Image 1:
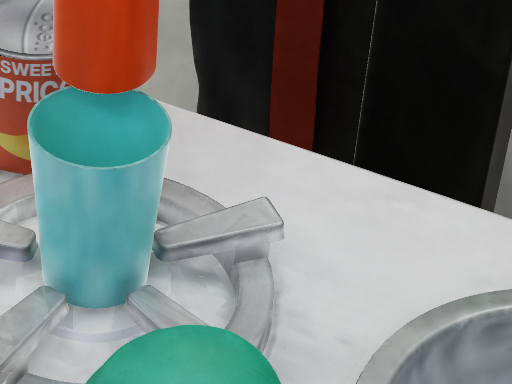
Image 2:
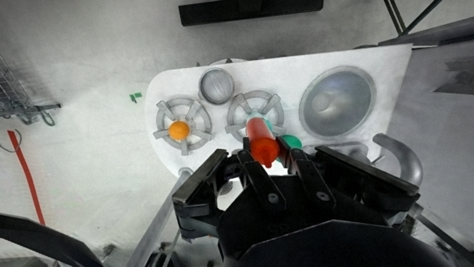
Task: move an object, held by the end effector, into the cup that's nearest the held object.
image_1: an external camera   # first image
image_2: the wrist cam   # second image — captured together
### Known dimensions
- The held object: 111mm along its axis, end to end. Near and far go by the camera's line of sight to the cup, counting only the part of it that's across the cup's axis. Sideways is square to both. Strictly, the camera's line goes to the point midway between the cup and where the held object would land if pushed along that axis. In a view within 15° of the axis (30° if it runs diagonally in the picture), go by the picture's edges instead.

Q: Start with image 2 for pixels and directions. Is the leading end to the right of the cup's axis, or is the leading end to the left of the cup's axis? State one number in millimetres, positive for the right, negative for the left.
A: -2
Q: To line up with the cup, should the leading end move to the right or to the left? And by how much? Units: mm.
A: 2 mm right
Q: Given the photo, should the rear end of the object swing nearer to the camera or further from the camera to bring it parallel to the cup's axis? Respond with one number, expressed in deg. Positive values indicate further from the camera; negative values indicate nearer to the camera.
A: -1
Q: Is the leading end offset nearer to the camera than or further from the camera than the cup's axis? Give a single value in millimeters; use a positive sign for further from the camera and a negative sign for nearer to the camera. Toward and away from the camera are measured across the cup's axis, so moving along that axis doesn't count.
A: -14
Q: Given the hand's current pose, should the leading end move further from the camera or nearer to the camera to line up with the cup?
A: Further
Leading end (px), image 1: [104, 64]
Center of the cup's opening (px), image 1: [100, 124]
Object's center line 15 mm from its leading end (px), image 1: [105, 27]
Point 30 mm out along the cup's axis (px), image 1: [102, 50]
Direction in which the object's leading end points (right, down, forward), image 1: [-0.08, 0.77, 0.64]
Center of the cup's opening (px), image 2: [258, 130]
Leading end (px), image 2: [256, 126]
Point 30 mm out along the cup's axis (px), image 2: [260, 137]
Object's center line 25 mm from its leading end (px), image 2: [257, 132]
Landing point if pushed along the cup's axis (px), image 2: [255, 124]
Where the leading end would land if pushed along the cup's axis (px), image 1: [103, 100]
